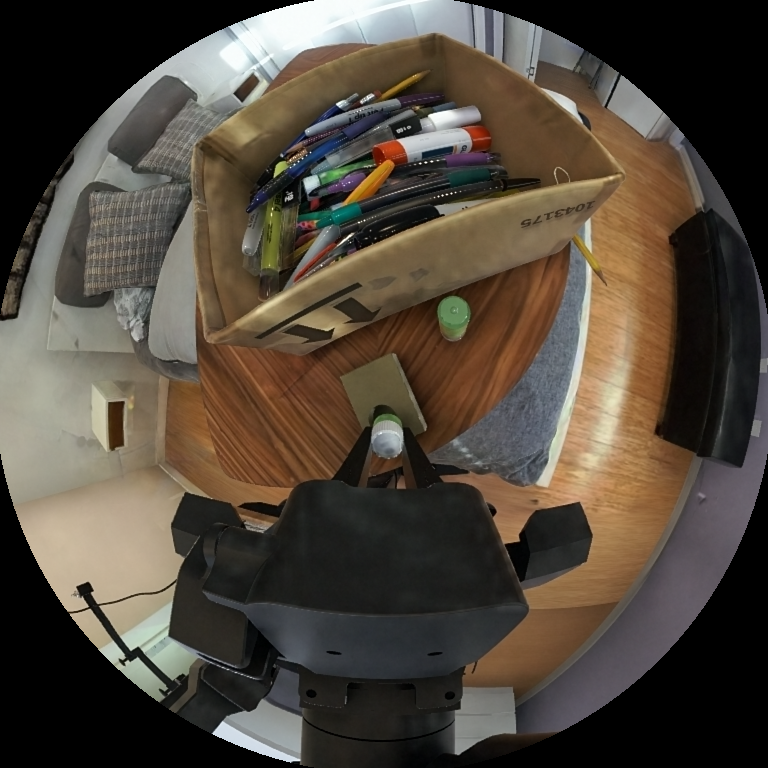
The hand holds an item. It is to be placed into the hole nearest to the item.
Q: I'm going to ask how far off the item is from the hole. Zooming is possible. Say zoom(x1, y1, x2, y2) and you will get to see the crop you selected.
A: zoom(320, 380, 420, 480)
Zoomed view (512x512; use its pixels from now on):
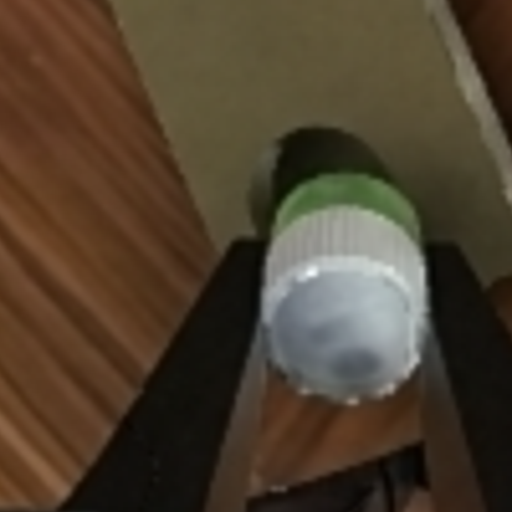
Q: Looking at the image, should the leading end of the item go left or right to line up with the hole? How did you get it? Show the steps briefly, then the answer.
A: Leading end at (346, 238), hole at (321, 203)
Gap along the axis ≈ 13.9 mm
Pushed straight in, it lands at (367, 218)
Its miss has a component of 46.6 px right
Scale that way ≈ 7.24 px/mm
Offset = 46.6 / 7.24 = 6.4 mm
Final answer: left
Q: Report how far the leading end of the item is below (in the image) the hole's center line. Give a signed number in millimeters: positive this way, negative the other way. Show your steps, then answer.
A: Leading end at (346, 238), hole at (321, 203)
Gap along the axis ≈ 13.9 mm
Pushed straight in, it lands at (367, 218)
Its miss has a component of 13.3 px toward the bottom of the picture
Scale that way ≈ 7.25 px/mm
Offset = 13.3 / 7.25 = 1.8 mm
Final answer: +1.8
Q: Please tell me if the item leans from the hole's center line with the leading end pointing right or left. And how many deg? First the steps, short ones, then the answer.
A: Leading end at (346, 238)
20 mm back along its center line: (345, 332)
If it were straight, that would be at (310, 273)
The difference has a component of 31.7 px right
At about 8.75 px/mm, that's 31.7 / 8.75 = 3.6 mm
Its tail end leans asin(3.6 / 20) = 10° that way, so its leading end points left
Final answer: left, 10°
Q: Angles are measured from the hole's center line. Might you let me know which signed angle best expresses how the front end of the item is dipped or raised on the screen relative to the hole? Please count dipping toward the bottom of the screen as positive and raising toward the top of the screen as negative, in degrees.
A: -20°
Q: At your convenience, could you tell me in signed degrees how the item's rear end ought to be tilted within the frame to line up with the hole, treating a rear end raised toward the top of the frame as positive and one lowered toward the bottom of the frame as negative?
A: +20°
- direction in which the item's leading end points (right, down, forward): [0.02, -0.39, 0.92]
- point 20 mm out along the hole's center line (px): (285, 231)
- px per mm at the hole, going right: 7.2
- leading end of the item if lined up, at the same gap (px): (296, 222)
